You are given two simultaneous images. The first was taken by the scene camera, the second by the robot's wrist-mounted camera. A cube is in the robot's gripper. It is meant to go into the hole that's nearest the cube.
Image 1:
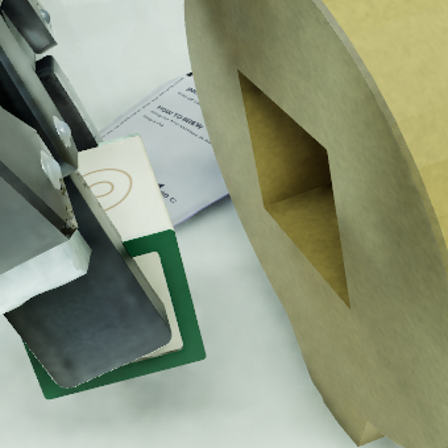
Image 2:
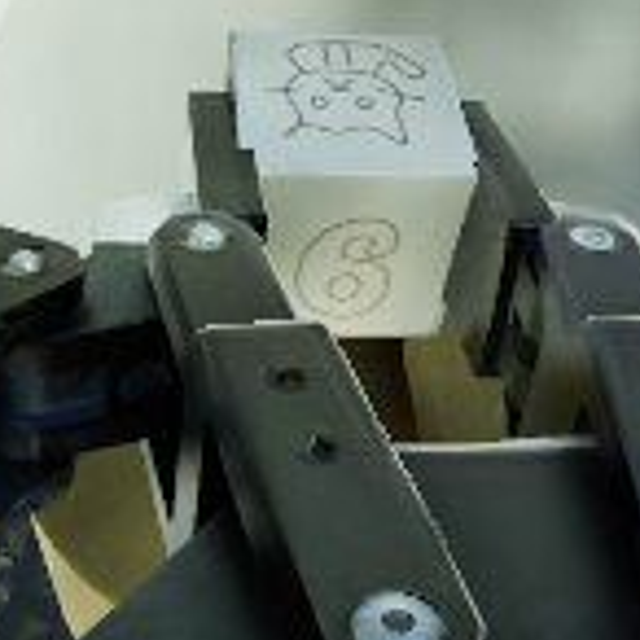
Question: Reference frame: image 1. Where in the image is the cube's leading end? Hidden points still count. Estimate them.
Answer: (172, 240)

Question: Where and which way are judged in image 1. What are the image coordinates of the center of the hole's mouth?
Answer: (290, 182)

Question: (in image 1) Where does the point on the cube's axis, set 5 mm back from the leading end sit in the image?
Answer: (145, 247)

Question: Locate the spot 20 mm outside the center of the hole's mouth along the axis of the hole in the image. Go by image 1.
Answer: (189, 220)

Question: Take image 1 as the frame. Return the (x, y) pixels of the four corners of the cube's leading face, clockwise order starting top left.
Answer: (139, 131), (174, 228), (207, 359), (170, 249)

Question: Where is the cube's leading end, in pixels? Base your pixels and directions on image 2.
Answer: (321, 260)

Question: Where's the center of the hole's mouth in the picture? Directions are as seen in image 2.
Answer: (319, 381)

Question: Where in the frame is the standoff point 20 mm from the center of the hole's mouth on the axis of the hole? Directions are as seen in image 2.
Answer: (318, 296)

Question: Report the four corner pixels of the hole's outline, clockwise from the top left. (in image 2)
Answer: (206, 313), (407, 291), (444, 455), (218, 481)

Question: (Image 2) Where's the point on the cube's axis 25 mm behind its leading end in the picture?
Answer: (344, 125)

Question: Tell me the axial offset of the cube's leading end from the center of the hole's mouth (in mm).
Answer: 23.8 mm

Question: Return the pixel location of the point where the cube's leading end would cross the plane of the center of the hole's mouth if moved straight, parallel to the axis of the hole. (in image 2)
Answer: (322, 363)

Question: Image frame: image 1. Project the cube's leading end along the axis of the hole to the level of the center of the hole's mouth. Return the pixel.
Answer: (291, 196)

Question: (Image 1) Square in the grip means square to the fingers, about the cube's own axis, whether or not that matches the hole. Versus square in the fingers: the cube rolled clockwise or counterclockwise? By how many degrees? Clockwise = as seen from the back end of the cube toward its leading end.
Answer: Clockwise, 1°

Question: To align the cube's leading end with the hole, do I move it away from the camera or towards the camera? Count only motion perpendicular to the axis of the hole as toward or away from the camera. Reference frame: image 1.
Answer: Towards

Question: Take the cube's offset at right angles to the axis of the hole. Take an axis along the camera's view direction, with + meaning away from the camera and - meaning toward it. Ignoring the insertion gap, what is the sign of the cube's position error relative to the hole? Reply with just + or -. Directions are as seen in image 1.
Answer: +

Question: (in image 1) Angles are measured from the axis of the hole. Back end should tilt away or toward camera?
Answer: toward

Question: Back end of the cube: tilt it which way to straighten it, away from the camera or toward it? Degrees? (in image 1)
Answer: Toward the camera, 6°

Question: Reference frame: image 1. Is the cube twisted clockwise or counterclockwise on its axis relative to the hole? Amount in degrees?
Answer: Clockwise, 2°

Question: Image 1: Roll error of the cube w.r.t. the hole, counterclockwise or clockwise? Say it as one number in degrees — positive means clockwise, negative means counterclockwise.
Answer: 2

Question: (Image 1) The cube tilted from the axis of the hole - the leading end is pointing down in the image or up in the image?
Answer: Down

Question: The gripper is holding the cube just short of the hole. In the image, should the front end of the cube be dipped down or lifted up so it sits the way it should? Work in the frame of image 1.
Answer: up
